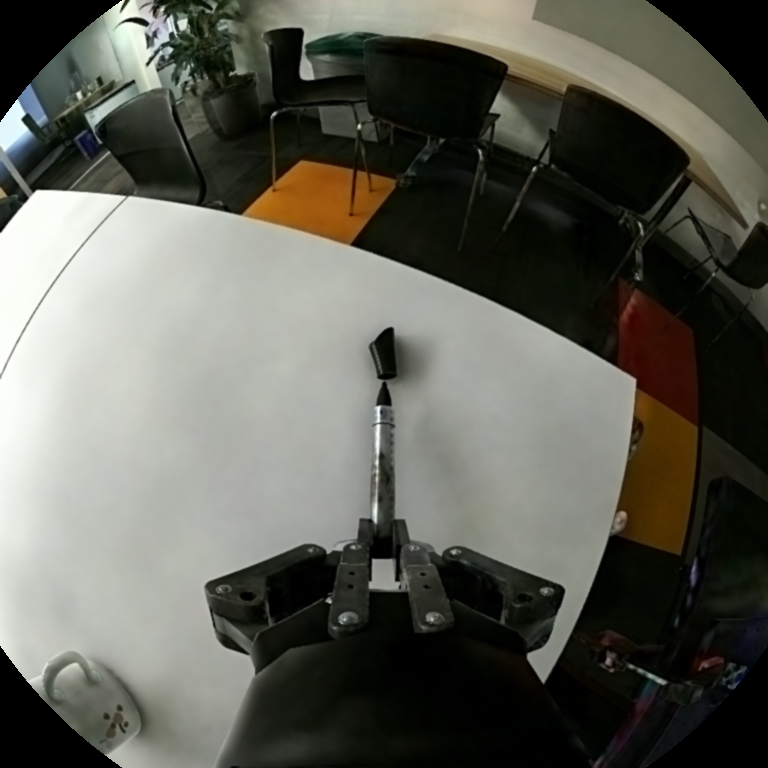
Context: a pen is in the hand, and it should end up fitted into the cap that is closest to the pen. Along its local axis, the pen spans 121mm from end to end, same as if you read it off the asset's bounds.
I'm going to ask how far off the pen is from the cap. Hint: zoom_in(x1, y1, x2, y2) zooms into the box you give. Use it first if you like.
zoom_in(320, 320, 420, 420)
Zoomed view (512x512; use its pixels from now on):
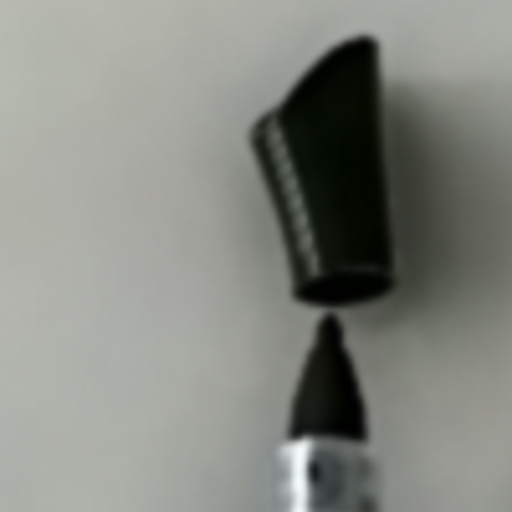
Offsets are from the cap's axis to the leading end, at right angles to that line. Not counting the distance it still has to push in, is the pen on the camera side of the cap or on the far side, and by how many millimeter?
On the camera side, 7 mm.
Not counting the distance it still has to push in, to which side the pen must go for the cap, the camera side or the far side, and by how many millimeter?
To the far side, 7 mm.
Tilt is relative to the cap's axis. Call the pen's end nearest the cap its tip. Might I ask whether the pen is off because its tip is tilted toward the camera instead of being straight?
No
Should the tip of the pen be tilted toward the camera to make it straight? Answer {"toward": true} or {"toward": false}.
{"toward": true}
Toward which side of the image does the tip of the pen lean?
Right
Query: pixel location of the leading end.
(329, 313)
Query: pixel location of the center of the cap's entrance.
(345, 287)
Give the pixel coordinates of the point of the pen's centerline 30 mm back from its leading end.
(326, 507)
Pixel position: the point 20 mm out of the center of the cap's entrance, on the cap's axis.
(361, 419)
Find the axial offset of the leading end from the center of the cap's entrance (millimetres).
6 mm
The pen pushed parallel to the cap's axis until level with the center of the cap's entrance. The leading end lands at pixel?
(324, 272)
